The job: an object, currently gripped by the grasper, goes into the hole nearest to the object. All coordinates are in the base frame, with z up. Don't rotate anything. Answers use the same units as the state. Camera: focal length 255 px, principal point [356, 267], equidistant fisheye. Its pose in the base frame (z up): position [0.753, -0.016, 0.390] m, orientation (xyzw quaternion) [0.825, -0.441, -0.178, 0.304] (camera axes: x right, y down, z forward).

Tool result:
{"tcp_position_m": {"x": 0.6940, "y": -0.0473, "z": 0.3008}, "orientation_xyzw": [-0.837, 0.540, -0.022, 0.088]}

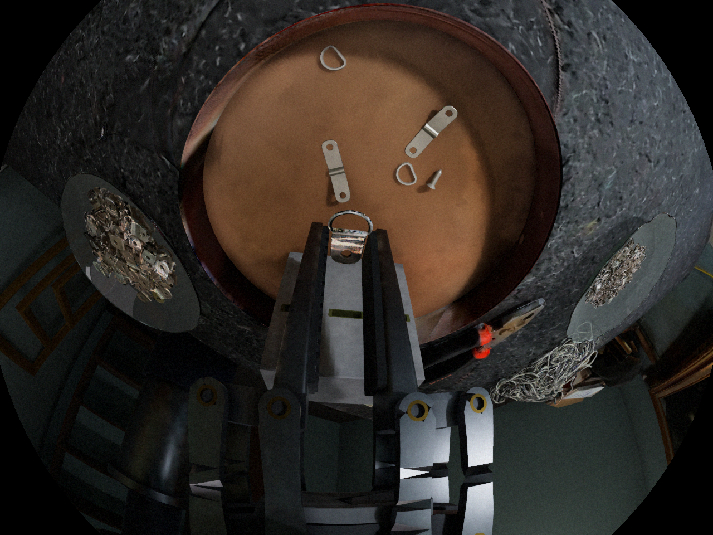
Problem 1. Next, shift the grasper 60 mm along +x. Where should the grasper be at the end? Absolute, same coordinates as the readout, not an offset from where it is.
{"x": 0.7540, "y": -0.0473, "z": 0.3008}
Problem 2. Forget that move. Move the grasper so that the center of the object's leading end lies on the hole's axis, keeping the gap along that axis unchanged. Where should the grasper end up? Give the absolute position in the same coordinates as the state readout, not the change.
{"x": 0.6961, "y": -0.0518, "z": 0.3048}
